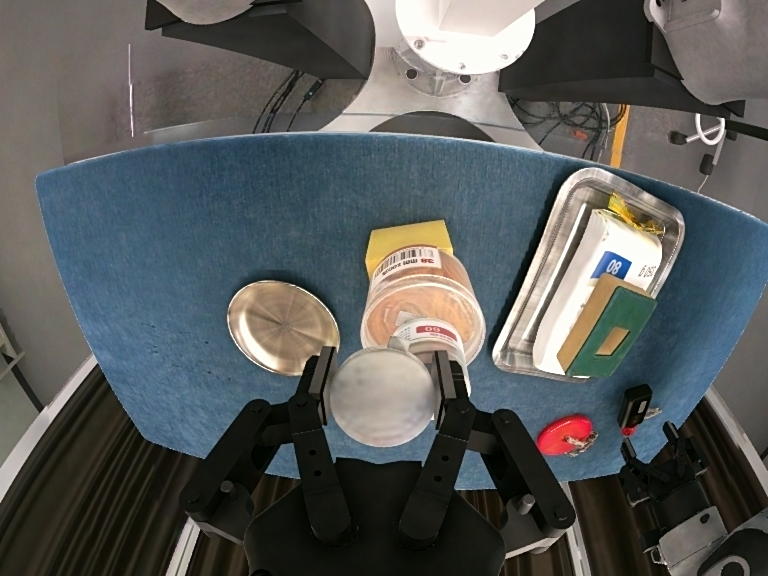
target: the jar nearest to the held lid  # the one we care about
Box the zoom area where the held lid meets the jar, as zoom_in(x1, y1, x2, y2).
zoom_in(230, 210, 530, 510)
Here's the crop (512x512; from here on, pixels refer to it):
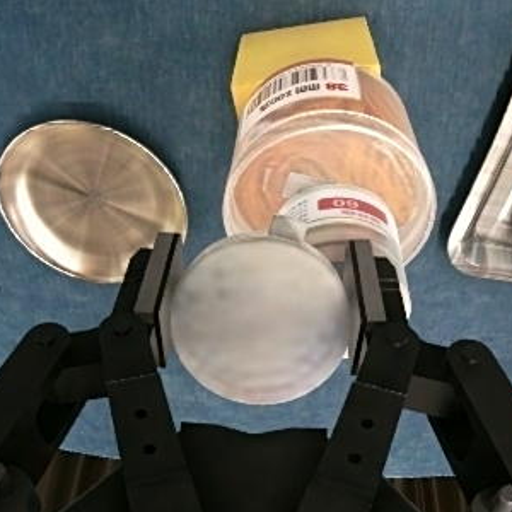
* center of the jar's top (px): (339, 314)
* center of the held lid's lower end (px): (261, 314)
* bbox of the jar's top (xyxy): [266, 261, 410, 359]
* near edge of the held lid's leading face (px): (258, 230)
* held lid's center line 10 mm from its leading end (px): (260, 326)
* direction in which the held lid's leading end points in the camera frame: [0.03, -0.04, 1.00]
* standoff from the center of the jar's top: 14 mm
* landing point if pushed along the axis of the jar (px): (263, 282)

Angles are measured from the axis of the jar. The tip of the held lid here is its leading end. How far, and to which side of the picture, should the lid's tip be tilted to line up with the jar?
2° to the right

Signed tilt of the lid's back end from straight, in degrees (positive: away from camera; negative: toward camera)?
-27°

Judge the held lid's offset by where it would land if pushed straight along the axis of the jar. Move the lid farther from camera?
Yes

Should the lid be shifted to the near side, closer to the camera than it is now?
No
